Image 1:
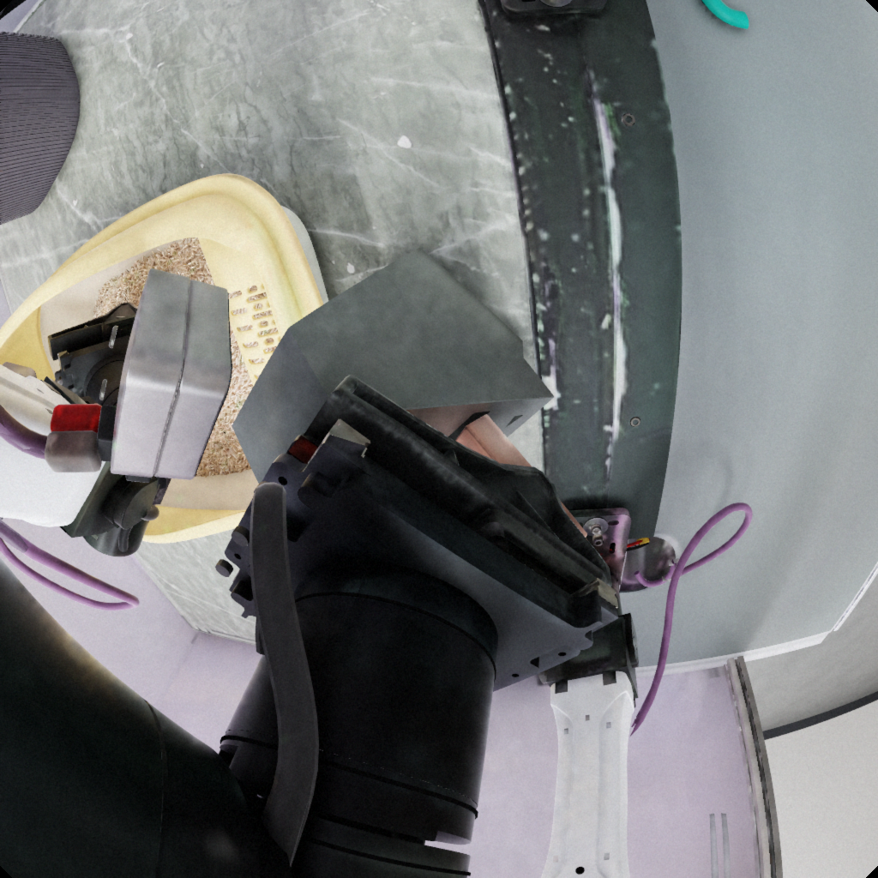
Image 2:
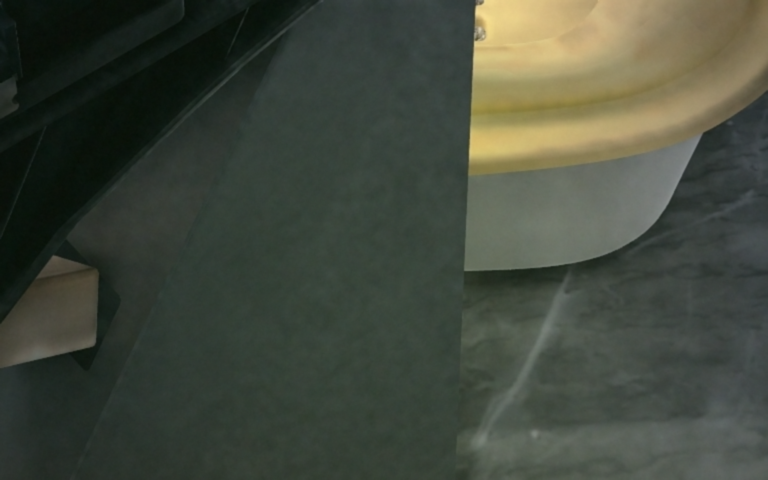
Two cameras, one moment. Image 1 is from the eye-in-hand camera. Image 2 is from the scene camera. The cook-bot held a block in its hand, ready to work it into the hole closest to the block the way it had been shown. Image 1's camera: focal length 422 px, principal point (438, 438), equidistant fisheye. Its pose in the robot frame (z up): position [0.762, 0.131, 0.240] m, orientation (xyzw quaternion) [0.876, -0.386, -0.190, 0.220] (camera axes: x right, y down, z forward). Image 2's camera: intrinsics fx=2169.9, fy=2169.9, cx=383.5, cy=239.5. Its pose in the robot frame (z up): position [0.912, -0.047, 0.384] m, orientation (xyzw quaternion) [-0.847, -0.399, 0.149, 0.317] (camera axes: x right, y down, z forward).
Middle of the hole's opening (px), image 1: (463, 429)
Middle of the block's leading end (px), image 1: (466, 433)
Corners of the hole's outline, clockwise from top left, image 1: (435, 448), (474, 412), (491, 410), (454, 443)
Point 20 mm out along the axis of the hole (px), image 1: (487, 462)
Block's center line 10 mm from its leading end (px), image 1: (479, 448)
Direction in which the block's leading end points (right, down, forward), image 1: [-0.62, -0.75, 0.22]
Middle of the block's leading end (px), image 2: (54, 293)
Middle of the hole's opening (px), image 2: (63, 292)
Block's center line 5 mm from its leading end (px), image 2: (34, 297)
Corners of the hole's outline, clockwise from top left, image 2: (40, 212), (122, 298), (87, 373), (7, 285)
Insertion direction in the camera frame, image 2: [0.65, -0.05, 0.76]
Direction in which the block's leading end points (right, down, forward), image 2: [0.64, -0.14, 0.76]
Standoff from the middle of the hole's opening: 2.2 mm
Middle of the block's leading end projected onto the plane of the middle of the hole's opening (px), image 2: (62, 292)
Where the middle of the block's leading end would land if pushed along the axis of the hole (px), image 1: (463, 429)
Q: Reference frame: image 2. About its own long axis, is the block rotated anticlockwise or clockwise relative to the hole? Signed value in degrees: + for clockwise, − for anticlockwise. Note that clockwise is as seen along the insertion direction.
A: -24.7
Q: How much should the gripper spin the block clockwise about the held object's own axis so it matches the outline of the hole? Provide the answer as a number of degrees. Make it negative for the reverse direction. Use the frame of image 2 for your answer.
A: 24.7
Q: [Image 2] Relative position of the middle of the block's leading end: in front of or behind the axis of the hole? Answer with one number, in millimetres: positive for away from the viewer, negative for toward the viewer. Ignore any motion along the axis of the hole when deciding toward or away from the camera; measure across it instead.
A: 0.3
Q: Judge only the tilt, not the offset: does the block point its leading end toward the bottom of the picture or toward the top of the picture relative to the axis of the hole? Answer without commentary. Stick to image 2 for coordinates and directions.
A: Up
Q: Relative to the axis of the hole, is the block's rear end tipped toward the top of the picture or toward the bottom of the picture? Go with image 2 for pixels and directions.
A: Down
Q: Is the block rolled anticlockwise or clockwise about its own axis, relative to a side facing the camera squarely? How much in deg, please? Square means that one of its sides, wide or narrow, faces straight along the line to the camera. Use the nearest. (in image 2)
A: 20.2° clockwise
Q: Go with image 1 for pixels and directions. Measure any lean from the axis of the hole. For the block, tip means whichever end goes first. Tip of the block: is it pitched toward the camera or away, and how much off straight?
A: Toward, 1.9°
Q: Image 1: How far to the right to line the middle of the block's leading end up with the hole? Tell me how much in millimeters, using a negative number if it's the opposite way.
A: 0.1
